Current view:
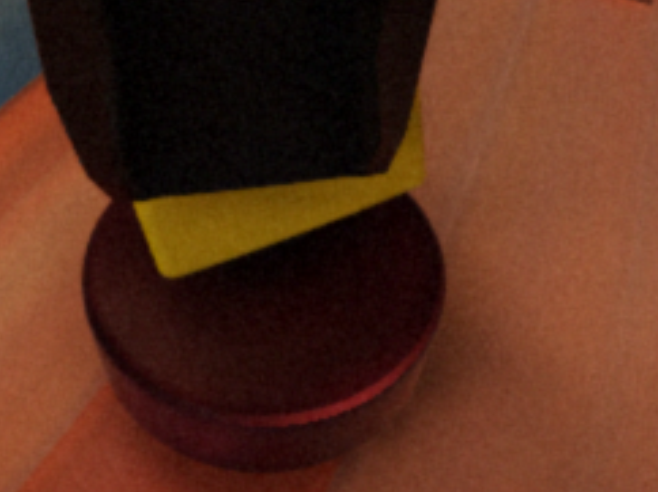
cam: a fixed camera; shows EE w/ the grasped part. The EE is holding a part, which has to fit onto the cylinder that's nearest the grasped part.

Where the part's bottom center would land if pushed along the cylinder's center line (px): (257, 197)
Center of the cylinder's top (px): (264, 254)
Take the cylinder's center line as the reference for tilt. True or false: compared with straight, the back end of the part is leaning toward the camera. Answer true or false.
false
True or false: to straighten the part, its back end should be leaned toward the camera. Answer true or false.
true
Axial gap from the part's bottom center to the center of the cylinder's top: 6.7 mm
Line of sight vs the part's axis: 53.0°
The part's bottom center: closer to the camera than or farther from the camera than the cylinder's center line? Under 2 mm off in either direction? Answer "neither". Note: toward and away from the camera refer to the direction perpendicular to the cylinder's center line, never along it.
Farther
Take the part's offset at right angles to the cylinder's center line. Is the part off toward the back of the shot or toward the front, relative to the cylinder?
Toward the back
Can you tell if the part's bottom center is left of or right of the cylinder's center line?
Left
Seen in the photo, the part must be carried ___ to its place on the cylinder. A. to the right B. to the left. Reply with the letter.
A
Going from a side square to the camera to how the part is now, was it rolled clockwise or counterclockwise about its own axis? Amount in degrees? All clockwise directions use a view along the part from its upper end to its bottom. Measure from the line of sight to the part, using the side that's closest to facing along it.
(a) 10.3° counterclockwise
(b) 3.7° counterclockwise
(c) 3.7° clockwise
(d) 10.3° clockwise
a
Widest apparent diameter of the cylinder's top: 365 px
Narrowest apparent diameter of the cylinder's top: 290 px
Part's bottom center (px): (257, 158)
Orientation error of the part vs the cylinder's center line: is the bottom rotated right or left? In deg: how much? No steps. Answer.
Right, 10.9°
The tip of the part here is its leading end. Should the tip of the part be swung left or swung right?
It should be swung left.
